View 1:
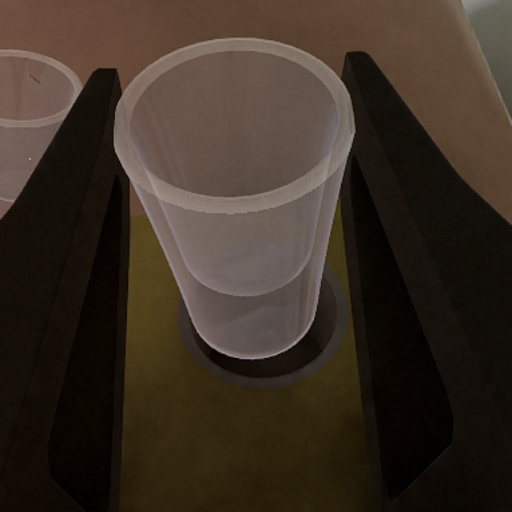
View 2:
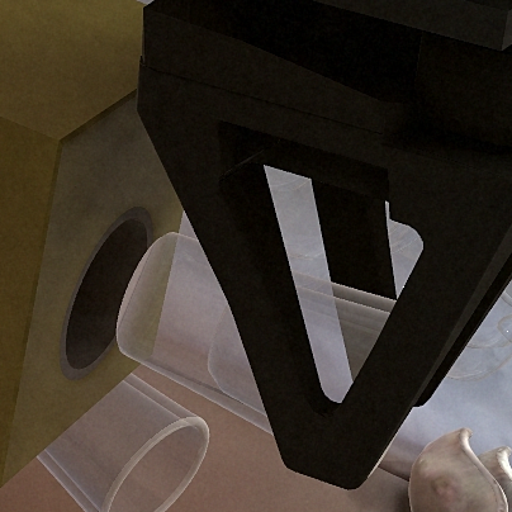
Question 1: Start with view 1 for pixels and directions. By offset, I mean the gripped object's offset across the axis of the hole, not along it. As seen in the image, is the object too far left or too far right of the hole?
Too far left
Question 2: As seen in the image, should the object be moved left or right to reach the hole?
Right
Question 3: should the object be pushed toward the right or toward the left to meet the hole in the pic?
toward the right
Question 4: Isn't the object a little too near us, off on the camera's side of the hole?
Yes
